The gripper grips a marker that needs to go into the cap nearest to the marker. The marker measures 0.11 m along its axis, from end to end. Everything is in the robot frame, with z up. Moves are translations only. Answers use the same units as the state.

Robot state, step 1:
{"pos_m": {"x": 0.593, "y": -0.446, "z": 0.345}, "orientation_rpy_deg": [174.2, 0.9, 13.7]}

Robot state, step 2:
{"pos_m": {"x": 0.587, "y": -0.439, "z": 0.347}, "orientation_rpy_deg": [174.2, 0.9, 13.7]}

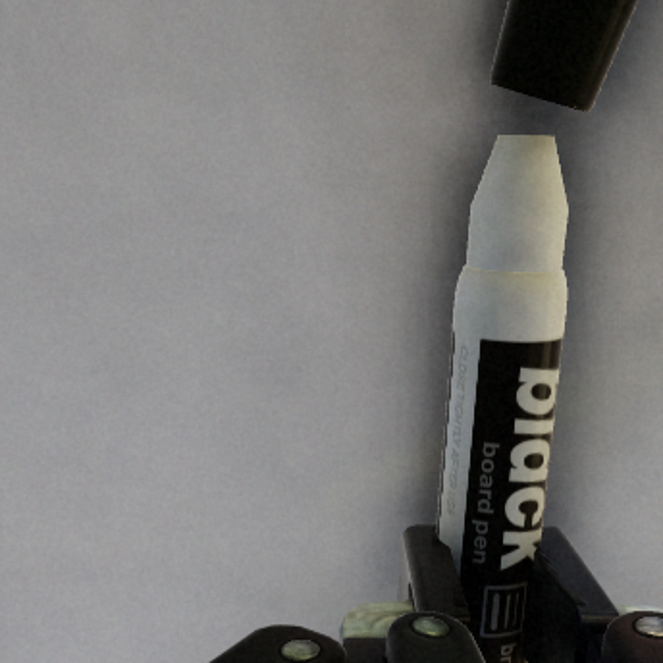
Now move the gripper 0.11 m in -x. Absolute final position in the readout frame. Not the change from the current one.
{"x": 0.477, "y": -0.439, "z": 0.347}
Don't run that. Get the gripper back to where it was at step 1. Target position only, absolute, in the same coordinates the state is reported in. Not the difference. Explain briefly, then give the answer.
Now at {"x": 0.587, "y": -0.439, "z": 0.347}
Move by {"x": 0.006, "y": -0.007, "z": -0.002}
x: 0.587 + 0.006 = 0.593
y: -0.439 - 0.007 = -0.446
z: 0.347 - 0.002 = 0.345
=> {"x": 0.593, "y": -0.446, "z": 0.345}
